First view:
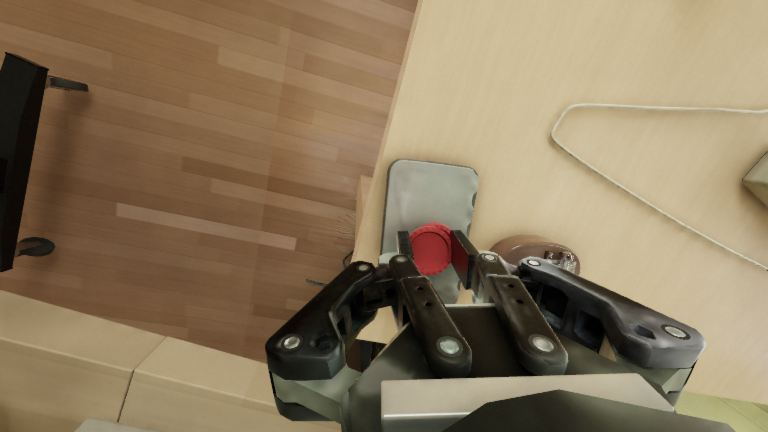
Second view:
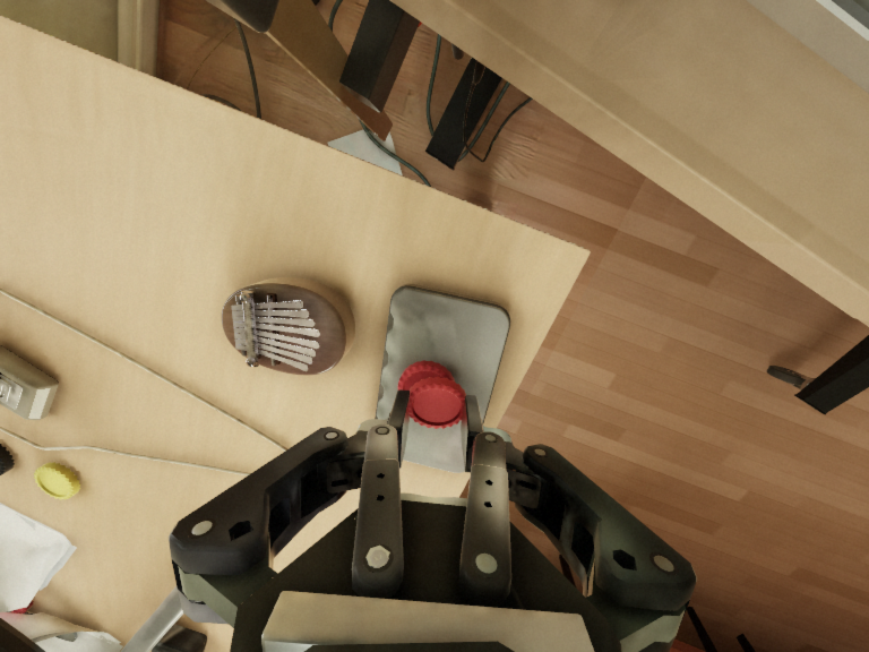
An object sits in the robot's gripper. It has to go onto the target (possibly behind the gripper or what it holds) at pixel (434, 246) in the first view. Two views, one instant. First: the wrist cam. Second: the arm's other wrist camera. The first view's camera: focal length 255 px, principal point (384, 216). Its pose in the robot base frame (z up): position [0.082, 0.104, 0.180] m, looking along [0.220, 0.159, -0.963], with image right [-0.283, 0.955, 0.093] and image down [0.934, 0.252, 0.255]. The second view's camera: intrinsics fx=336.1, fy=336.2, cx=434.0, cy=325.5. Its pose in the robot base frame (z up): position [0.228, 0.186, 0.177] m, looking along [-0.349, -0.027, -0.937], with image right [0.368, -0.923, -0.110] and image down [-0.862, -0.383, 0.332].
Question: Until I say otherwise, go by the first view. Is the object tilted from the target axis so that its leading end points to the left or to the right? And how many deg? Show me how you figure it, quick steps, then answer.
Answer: Leading end at (427, 249)
10 mm back along its center line: (430, 252)
If it were straight, that would be at (431, 255)
The difference has a component of 1.3 px to the left
At about 1.54 px/mm, that's 1.3 / 1.54 = 0.8 mm
Its tail end leans asin(0.8 / 10) = 5° that way, so its leading end points to the right
Answer: 5° right
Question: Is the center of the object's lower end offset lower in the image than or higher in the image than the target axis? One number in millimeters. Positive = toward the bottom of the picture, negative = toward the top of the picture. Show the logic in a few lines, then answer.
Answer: Leading end at (427, 249), target at (434, 246)
Gap along the axis ≈ 5.5 mm
Pushed straight on, it lands at (425, 246)
Its miss has a component of 0.4 px toward the top of the picture
Scale that way ≈ 1.35 px/mm
Offset = 0.4 / 1.35 = 0.3 mm
Answer: -0.3
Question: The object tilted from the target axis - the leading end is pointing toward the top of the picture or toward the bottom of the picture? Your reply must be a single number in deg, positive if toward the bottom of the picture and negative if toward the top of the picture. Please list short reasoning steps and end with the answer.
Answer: Leading end at (427, 249)
10 mm back along its center line: (430, 252)
If it were straight, that would be at (431, 255)
The difference has a component of 3.0 px toward the top of the picture
At about 1.46 px/mm, that's 3.0 / 1.46 = 2.1 mm
Its tail end leans asin(2.1 / 10) = 12° that way, so its leading end points toward the bottom of the picture
Answer: 12
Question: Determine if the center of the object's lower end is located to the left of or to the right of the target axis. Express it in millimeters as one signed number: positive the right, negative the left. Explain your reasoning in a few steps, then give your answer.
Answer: Leading end at (427, 249), target at (434, 246)
Gap along the axis ≈ 5.5 mm
Pushed straight on, it lands at (425, 246)
Its miss has a component of 9.4 px to the left
Scale that way ≈ 1.41 px/mm
Offset = 9.4 / 1.41 = 6.7 mm
Answer: -6.7
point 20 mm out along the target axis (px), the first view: (444, 258)
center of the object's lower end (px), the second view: (437, 399)
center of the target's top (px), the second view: (426, 391)
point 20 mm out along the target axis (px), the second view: (420, 412)
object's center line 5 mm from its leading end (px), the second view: (436, 406)
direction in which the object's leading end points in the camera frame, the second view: [0.04, -0.53, 0.85]
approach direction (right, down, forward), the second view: [0.11, -0.33, 0.94]
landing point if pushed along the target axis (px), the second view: (438, 393)
